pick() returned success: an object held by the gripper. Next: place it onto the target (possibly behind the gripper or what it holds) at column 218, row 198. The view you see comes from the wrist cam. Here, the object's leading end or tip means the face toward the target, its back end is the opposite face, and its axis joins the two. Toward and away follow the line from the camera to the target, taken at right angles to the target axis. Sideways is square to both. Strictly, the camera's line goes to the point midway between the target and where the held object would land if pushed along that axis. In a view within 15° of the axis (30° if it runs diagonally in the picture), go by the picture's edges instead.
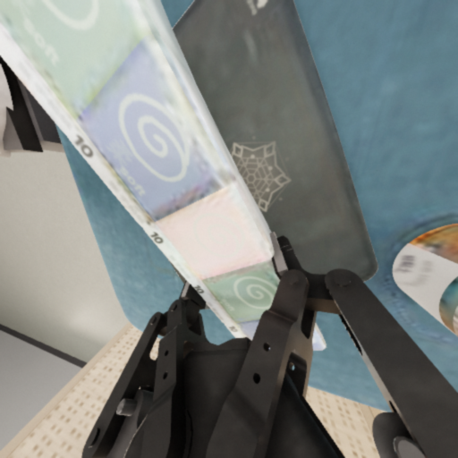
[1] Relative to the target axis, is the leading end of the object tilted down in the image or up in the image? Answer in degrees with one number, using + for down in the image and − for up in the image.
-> -10
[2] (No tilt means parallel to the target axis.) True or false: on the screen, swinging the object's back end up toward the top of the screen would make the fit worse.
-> False
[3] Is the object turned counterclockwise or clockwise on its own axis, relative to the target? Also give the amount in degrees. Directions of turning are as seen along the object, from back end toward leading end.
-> 0°
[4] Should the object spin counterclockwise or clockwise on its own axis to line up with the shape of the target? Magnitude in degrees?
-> 0°
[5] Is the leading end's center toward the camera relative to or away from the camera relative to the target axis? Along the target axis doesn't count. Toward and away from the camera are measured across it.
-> toward
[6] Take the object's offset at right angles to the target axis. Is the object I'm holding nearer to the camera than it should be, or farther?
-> It's nearer than it should be.
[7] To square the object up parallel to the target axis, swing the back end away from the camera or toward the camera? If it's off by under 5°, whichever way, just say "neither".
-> neither
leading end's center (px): x=220, y=215
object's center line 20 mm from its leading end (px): x=214, y=224
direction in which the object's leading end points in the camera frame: [0.18, -0.45, 0.87]
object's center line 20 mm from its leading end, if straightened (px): x=212, y=221
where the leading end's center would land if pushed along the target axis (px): x=228, y=209
